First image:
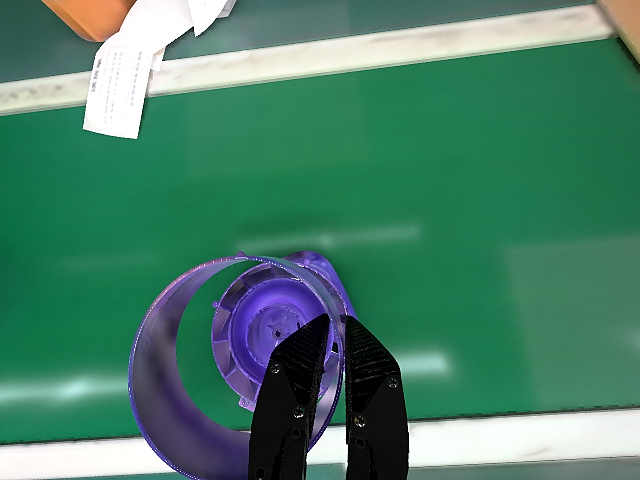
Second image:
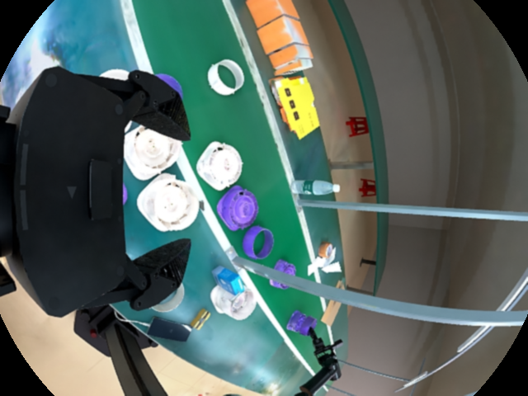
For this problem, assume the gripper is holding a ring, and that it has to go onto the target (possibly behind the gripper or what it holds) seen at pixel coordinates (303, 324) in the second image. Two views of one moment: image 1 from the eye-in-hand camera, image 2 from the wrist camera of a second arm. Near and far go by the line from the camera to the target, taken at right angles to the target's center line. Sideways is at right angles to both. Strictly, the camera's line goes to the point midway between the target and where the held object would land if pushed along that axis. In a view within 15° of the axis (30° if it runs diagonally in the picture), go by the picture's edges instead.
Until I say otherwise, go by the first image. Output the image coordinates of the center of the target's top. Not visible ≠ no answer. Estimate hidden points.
[275, 336]
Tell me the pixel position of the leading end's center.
[258, 340]
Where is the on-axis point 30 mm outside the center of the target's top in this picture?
[264, 346]
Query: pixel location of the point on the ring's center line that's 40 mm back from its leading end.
[241, 357]
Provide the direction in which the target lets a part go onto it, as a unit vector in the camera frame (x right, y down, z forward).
[0.06, 0.16, 0.98]
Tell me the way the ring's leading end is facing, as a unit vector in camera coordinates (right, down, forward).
[0.00, 0.17, 0.99]
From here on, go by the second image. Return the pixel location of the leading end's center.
[305, 324]
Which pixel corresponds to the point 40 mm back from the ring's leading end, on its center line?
[310, 327]
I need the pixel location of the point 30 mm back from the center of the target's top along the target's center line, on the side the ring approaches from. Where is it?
[307, 326]
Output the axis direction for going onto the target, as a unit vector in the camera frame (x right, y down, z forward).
[-0.74, -0.05, 0.67]
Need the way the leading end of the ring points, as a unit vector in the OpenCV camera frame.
[-0.76, -0.11, 0.64]
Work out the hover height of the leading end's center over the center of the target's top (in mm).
17.1 mm
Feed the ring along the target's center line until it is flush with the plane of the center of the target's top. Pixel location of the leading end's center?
[302, 323]
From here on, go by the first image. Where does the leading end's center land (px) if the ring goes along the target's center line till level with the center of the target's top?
[265, 335]
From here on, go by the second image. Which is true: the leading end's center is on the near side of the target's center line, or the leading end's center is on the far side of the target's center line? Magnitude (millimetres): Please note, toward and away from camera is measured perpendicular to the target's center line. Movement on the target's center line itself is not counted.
Near side, 7.4 mm
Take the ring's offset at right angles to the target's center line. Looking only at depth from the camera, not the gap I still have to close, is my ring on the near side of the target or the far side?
It's on the near side.
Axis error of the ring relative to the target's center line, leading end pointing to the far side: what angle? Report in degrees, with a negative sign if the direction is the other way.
-4
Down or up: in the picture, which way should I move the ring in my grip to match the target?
down
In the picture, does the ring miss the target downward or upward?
It misses upward in the picture.
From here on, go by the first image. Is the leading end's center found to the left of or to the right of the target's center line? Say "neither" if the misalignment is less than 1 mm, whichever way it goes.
Left
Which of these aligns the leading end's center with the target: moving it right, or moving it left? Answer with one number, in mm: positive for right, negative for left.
8.2
